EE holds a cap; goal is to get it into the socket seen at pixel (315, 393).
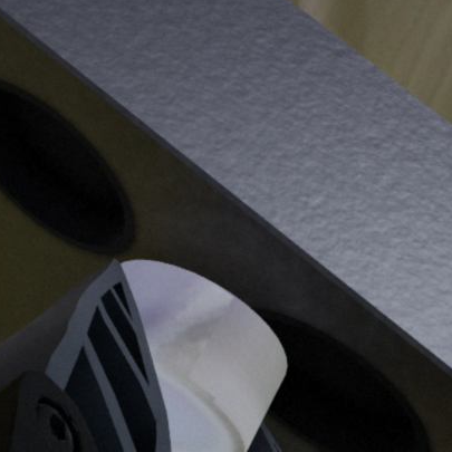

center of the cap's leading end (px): (196, 323)
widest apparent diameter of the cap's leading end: 203 px
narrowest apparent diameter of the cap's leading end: 87 px
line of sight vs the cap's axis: 64.5°
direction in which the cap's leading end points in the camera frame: [0.49, -0.72, 0.49]
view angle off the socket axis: 65.4°
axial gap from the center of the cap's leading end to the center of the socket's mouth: 5.6 mm
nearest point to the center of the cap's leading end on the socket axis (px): (295, 423)
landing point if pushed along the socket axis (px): (219, 294)
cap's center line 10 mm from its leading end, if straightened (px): (153, 377)

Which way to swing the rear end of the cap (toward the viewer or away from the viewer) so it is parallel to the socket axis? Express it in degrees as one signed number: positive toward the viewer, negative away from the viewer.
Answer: -1.4

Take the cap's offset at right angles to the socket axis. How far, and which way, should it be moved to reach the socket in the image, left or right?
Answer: 18.9 mm right

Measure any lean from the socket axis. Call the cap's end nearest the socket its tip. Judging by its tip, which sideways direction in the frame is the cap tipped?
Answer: Left

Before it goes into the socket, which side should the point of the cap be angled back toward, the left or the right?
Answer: It should be angled back toward the right.

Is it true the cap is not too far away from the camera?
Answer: Yes

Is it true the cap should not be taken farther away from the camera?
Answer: No
